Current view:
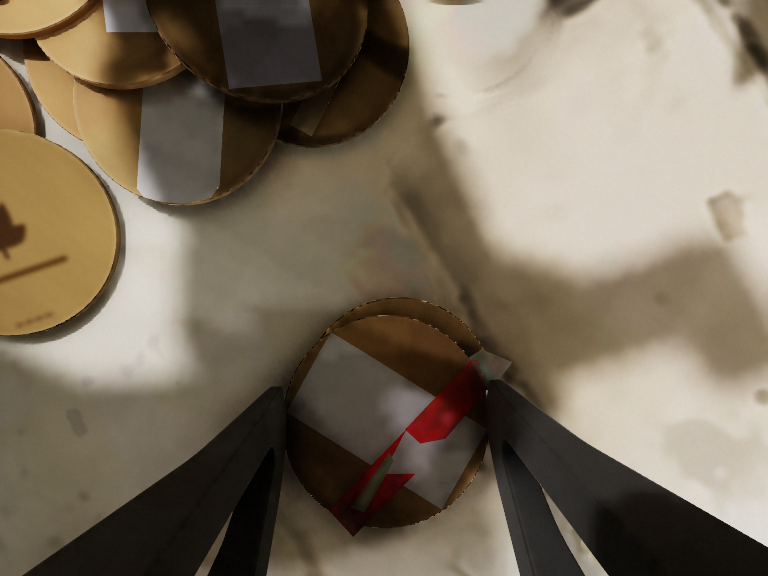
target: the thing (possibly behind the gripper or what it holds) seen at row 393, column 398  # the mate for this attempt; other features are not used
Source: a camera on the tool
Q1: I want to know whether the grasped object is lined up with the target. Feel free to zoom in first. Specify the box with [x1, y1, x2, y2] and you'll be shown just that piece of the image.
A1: [210, 216, 570, 576]
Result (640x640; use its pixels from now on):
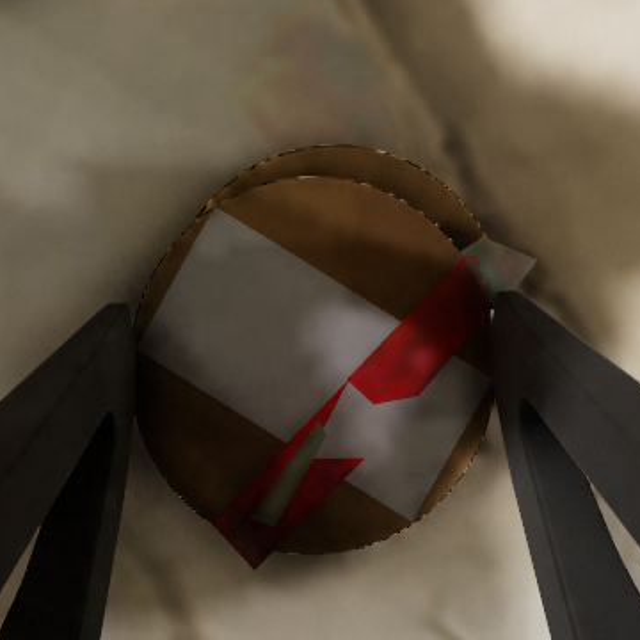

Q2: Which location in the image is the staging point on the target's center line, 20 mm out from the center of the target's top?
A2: [346, 359]

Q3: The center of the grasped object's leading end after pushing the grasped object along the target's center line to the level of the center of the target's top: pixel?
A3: [312, 341]

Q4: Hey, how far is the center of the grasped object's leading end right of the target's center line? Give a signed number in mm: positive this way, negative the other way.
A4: -5

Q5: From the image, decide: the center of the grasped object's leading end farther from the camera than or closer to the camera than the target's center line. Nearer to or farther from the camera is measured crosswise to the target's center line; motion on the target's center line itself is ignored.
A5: farther

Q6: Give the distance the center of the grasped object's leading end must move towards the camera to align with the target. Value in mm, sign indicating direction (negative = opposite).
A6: 4

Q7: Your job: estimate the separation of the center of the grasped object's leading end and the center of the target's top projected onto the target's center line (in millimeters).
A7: 7 mm

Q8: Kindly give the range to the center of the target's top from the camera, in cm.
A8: 12.3 cm

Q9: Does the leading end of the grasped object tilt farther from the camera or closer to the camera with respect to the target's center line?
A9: farther

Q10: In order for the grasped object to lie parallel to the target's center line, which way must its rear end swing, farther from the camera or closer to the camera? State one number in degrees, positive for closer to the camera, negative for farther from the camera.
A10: -9

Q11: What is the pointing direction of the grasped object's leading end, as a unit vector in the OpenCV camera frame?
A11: [-0.03, 0.11, 0.99]

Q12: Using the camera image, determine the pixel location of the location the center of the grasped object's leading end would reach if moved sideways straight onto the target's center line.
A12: [339, 329]

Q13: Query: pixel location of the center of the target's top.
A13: [335, 315]
